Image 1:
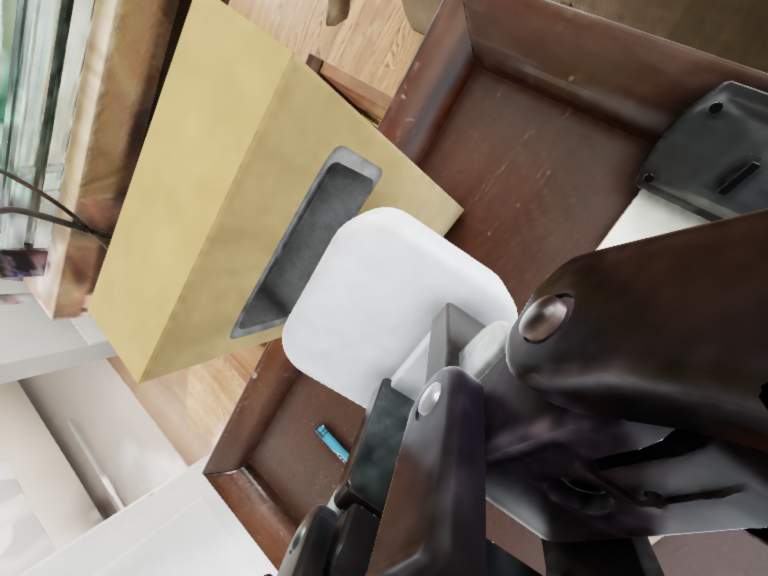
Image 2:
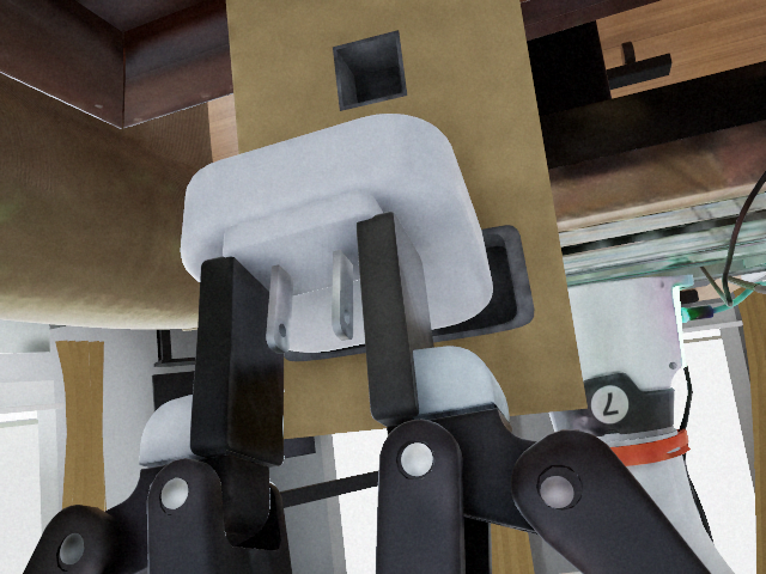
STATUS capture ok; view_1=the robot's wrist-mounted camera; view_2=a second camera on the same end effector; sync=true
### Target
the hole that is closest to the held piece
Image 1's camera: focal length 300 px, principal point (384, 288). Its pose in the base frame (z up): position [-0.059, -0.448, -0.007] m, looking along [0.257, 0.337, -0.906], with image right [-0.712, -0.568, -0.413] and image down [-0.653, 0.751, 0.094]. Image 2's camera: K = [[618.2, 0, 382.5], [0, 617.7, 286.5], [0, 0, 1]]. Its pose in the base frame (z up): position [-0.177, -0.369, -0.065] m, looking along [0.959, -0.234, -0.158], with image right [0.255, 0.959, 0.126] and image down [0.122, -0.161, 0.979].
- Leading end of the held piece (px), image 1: (318, 272)

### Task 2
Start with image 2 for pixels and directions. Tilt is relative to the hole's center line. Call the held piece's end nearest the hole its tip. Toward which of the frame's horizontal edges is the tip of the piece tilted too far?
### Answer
Toward the bottom edge

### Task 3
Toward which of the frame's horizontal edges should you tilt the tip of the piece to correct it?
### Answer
Toward the top edge
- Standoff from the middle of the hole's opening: 0.0099 m

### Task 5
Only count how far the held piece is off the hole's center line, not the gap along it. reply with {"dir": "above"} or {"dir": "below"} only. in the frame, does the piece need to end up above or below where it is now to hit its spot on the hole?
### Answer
{"dir": "above"}

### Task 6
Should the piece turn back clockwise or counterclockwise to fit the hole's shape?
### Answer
clockwise
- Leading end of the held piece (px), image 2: (385, 306)

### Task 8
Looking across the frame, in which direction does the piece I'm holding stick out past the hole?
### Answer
To the left.

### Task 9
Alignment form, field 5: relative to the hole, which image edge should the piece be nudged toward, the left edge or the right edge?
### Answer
Right edge

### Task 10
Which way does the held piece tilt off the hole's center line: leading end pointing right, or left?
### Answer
Right
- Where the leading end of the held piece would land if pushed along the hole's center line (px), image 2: (394, 309)
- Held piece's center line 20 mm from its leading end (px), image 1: (371, 307)
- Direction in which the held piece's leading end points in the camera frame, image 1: [-0.83, -0.56, -0.05]
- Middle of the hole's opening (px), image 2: (396, 296)
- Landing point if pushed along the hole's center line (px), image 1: (298, 253)
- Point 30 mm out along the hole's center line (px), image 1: (366, 315)
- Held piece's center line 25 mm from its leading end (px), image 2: (352, 262)
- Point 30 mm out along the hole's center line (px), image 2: (367, 282)
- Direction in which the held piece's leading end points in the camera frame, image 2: [0.32, 0.43, 0.84]
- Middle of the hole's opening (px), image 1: (304, 255)
